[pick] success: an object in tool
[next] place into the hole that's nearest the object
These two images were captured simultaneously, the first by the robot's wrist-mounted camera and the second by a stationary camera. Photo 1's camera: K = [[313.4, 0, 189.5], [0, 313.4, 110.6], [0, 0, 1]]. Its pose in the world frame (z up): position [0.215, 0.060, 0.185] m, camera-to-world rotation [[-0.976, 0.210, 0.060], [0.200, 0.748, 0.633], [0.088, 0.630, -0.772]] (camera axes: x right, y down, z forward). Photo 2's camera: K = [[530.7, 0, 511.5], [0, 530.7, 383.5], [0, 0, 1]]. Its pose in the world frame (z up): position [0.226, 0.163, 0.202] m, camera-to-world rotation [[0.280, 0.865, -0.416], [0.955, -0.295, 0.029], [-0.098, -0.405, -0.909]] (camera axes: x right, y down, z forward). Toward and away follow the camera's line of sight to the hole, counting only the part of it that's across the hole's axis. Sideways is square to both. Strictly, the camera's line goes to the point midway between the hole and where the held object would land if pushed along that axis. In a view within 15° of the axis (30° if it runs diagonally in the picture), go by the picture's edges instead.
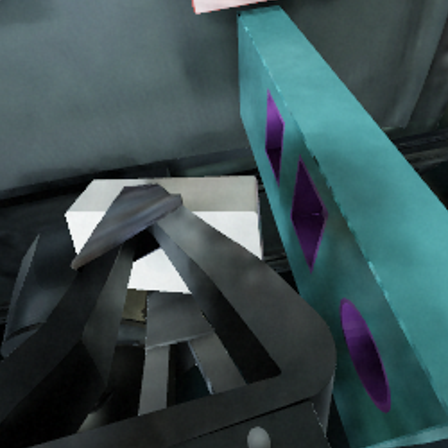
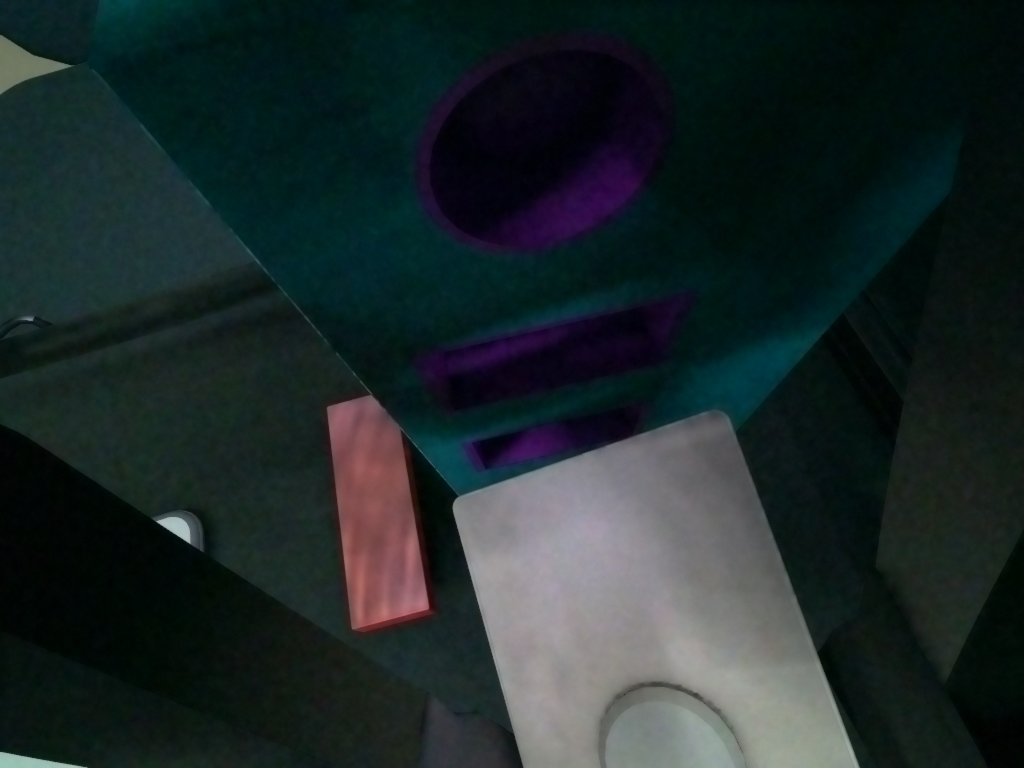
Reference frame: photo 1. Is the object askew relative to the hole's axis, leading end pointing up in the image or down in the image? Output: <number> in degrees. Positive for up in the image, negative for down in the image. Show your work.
Leading end at [262, 236]
50 mm back along its center line: [135, 231]
If it were straight, that would be at [129, 255]
The difference has a component of 23.5 px up in the image
At about 2.77 px/mm, that's 23.5 / 2.77 = 8.5 mm
Its tail end leans asin(8.5 / 50) = 10° that way, so its leading end points down in the image
Answer: -10

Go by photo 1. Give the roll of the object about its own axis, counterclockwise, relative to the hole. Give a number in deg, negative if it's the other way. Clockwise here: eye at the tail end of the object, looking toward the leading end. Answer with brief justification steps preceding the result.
Across its leading end, its midline runs from [260, 193] to [264, 274]
Matched to the hole, that would run from [261, 208] to [263, 258]
So it's rolled about 21° counterclockwise
Answer: 21

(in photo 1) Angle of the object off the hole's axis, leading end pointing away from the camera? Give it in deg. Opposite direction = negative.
-9

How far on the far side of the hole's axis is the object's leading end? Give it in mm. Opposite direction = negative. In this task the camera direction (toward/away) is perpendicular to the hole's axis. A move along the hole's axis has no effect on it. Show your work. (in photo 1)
Photo 1: leading end at [262, 236], hole at [305, 216]
Photo 2: leading end at [595, 449], hole at [554, 360]
Let g be the gap along the axis, d the offset away from photo 1's camera, and s the offset downward in photo 1
s ≈ 4.7 mm
In photo 1 it looks 16.7 mm out along the axis: 0.96 g + 0.27 d = 16.7
In photo 2 it looks 2.2 mm across the axis (right is positive): 0.83 d + 0.56 s = 2.2
Solving: g = 17.5 mm, d = -0.5 mm
Answer: -0.5
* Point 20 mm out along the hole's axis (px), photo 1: [252, 224]
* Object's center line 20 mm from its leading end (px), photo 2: [639, 589]
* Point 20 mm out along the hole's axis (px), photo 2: [586, 476]
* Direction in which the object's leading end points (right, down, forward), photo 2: [-0.27, -0.94, 0.21]
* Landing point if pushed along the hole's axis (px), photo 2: [565, 346]
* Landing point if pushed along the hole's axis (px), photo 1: [309, 229]
